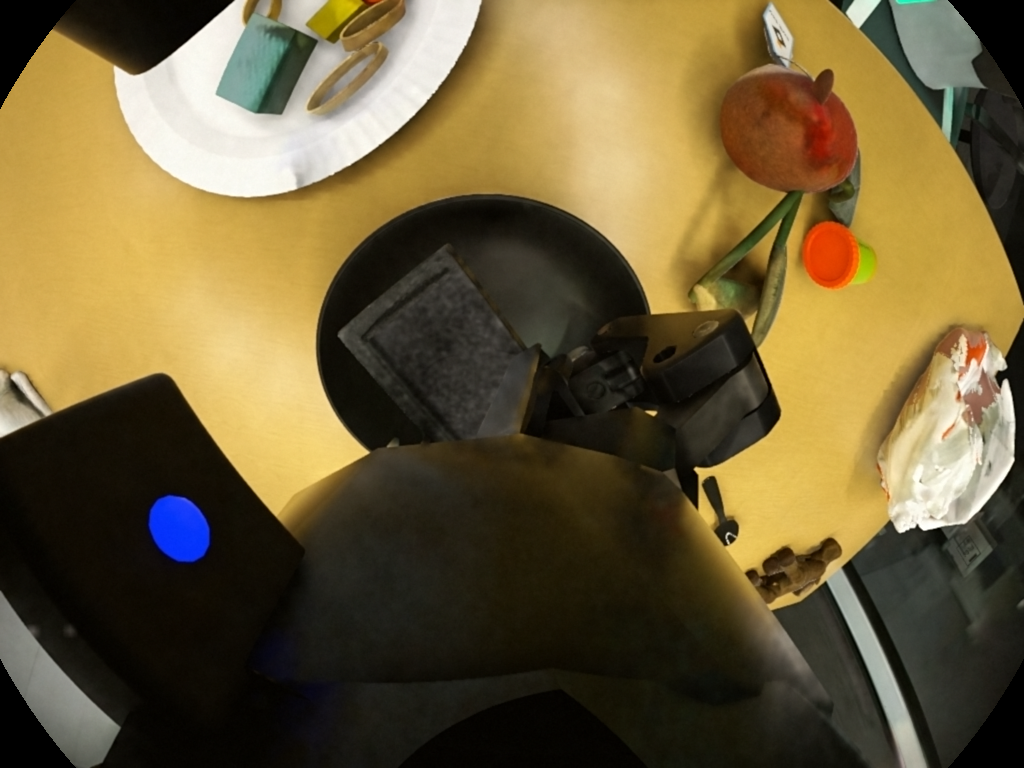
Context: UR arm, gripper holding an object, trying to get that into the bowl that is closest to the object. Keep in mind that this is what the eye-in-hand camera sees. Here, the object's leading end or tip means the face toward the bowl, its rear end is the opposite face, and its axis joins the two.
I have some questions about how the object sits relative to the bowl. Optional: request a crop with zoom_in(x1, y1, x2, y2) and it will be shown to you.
zoom_in(190, 140, 730, 680)
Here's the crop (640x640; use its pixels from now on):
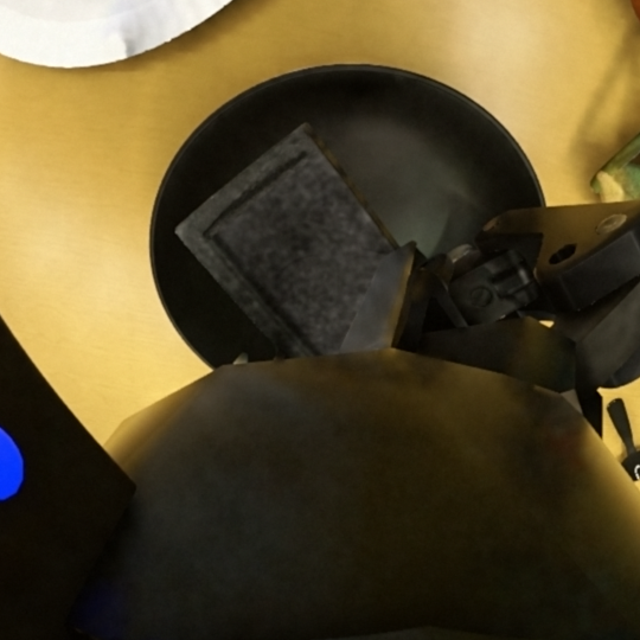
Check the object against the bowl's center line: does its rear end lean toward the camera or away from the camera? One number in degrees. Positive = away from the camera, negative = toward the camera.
-13
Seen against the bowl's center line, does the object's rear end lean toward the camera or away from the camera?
toward
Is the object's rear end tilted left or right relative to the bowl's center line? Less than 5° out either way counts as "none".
none
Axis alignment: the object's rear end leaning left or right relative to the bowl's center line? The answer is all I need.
right
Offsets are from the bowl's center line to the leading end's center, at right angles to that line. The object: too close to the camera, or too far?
Too close
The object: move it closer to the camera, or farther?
Farther
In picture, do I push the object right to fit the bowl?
No
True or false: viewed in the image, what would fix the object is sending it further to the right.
False
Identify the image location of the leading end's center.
(355, 297)
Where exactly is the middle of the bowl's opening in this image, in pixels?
(351, 278)
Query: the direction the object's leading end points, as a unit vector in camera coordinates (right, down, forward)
[-0.11, -0.37, 0.92]
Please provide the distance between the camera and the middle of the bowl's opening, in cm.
19.4 cm
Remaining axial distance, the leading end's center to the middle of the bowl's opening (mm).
16 mm
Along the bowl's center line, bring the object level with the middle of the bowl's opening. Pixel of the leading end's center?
(354, 273)
